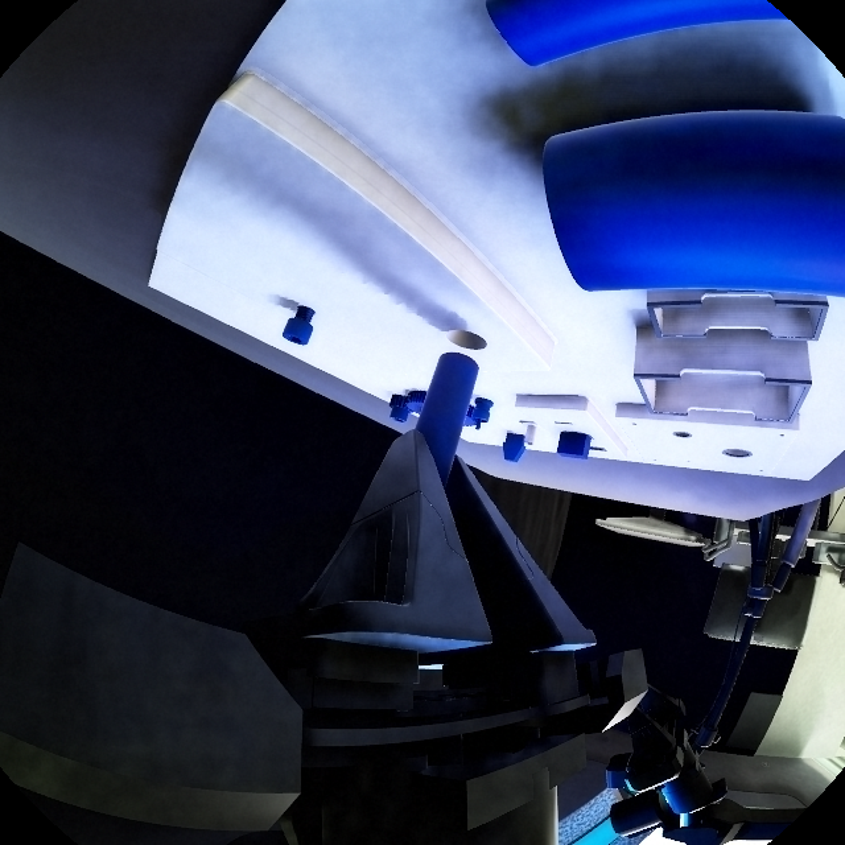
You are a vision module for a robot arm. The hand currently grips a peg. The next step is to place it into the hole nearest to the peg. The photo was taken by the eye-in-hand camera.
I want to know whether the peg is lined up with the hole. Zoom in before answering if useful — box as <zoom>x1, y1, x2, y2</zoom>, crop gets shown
<zoom>340, 290, 540, 490</zoom>
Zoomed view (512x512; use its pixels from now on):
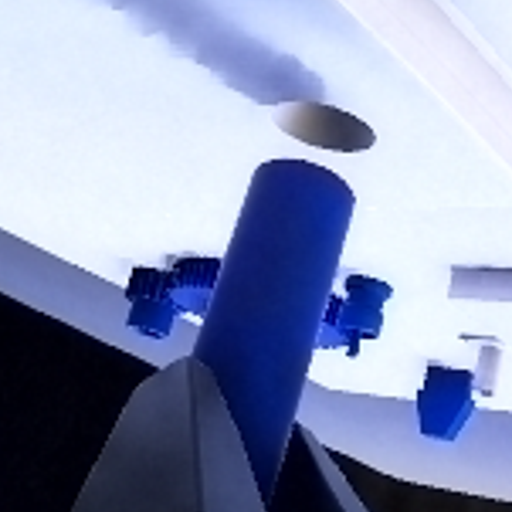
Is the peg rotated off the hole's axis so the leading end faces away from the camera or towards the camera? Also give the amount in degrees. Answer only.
Away, 11°
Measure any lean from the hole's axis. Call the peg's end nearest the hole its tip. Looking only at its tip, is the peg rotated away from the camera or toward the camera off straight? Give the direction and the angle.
Away from the camera, 11°
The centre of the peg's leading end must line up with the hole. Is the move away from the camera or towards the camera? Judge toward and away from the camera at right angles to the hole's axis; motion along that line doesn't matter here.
Away
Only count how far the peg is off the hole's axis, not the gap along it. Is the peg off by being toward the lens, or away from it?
Toward the lens, 5.6 mm.
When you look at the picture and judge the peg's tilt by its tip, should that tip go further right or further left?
The tip should go further left.
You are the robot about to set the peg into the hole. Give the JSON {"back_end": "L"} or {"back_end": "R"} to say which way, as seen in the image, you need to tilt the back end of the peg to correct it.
{"back_end": "R"}
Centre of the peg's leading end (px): (304, 187)
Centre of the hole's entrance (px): (322, 128)
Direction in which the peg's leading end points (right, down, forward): [0.29, -0.89, 0.36]
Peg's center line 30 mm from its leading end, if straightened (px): (251, 383)
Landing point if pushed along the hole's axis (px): (324, 113)
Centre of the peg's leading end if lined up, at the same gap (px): (303, 200)
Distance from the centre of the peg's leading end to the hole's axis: 0.56 cm
